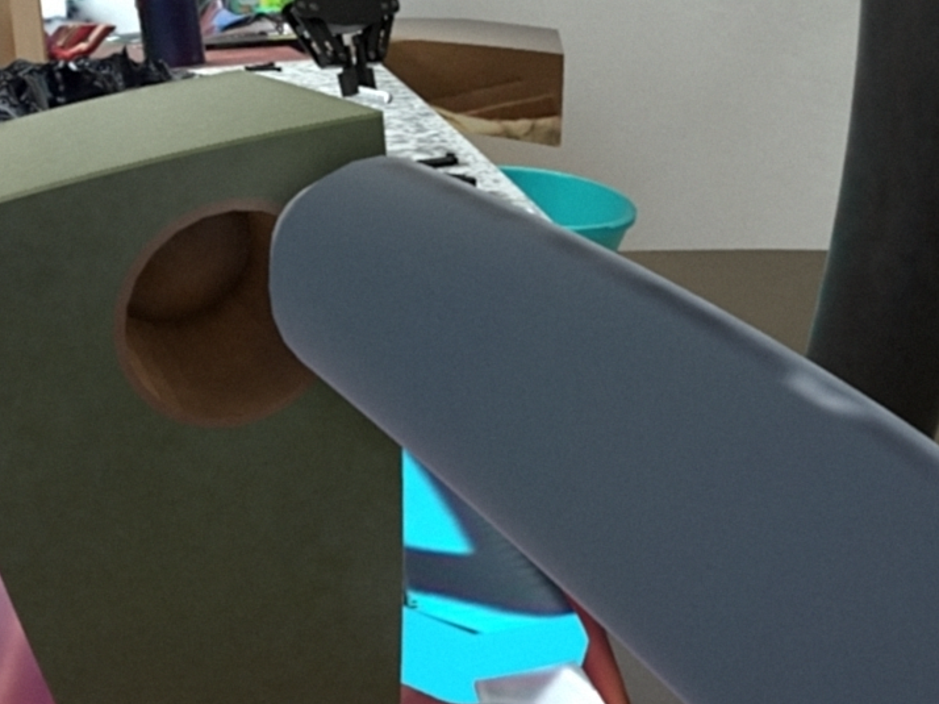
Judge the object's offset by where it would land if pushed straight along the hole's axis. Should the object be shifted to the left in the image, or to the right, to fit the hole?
It should be shifted to the left.
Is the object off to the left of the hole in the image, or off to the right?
It's off to the right.
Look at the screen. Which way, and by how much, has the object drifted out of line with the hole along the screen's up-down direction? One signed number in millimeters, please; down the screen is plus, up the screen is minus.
-9.4 mm
